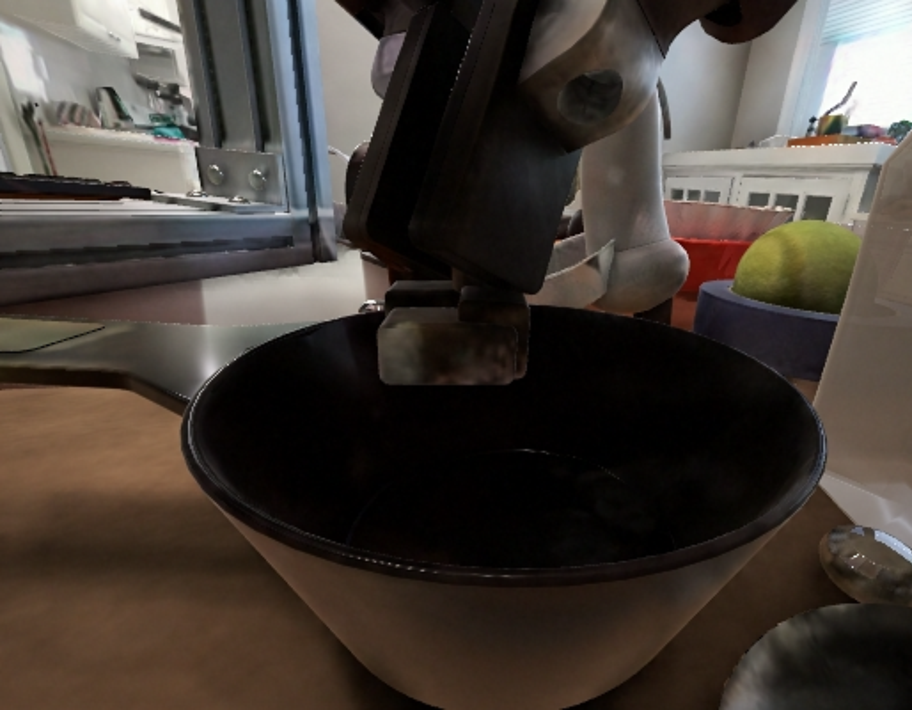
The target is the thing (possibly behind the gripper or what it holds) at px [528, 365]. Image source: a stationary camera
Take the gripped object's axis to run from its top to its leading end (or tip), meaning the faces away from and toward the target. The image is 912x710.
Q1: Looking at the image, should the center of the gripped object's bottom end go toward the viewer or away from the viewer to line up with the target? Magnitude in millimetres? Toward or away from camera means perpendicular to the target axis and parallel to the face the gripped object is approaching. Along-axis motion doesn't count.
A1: Toward, 9.1 mm
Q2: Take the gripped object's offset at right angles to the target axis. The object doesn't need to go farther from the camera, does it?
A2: No, it doesn't.
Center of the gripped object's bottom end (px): [451, 342]
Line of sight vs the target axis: 68 deg
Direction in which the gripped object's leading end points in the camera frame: [-0.10, 0.93, 0.34]
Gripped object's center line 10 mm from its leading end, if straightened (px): [450, 289]
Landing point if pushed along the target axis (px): [451, 345]
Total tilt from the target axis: 1 deg
